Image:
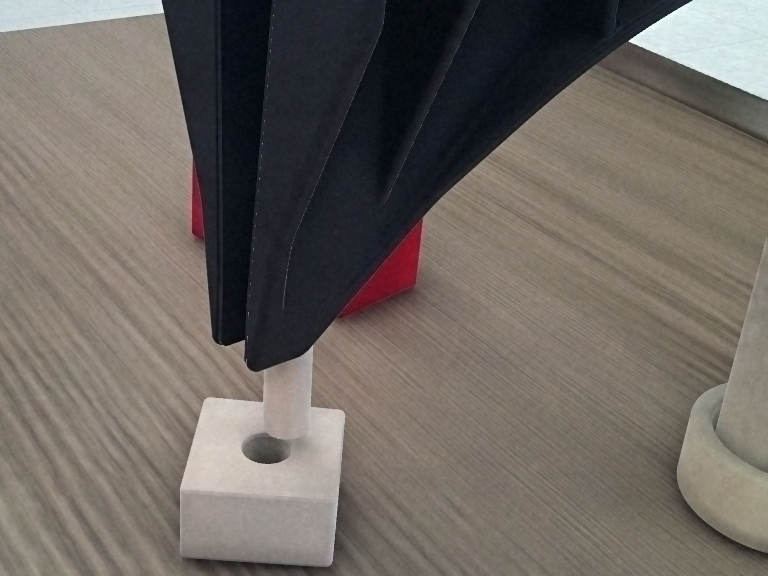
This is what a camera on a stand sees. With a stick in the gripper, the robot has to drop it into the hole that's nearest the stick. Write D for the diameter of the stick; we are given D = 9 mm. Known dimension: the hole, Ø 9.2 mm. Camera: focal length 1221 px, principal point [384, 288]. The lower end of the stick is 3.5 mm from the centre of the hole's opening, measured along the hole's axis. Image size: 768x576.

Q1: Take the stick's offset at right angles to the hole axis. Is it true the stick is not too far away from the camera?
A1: No
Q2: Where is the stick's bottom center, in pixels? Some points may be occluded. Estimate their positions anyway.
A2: [286, 426]
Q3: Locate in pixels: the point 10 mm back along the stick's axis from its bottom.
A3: [287, 383]
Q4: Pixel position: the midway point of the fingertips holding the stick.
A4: [259, 346]
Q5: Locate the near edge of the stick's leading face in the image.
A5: [285, 440]
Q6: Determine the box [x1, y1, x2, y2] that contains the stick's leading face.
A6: [262, 412, 309, 440]
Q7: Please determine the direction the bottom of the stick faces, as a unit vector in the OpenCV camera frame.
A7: [-0.06, 0.86, 0.50]
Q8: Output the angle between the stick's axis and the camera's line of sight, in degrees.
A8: 53.0
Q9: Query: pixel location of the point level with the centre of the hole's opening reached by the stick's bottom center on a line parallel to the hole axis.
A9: [285, 441]
